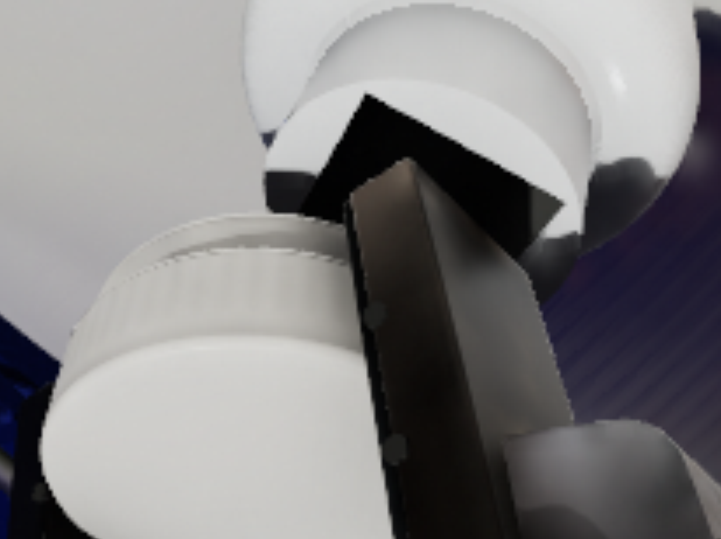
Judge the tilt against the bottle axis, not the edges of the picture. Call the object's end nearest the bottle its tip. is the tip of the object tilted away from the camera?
yes
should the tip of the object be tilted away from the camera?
no
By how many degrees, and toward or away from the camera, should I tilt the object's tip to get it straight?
8 degrees, toward the camera.
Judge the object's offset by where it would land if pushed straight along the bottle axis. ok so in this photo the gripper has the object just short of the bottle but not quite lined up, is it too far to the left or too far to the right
too far to the left
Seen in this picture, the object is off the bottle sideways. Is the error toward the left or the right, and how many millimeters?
Toward the left, 8 mm
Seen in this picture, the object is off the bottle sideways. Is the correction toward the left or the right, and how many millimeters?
Toward the right, 8 mm
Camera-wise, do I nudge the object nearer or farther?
nearer
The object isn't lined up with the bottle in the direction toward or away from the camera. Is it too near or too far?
Too far
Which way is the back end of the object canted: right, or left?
It's canted right.
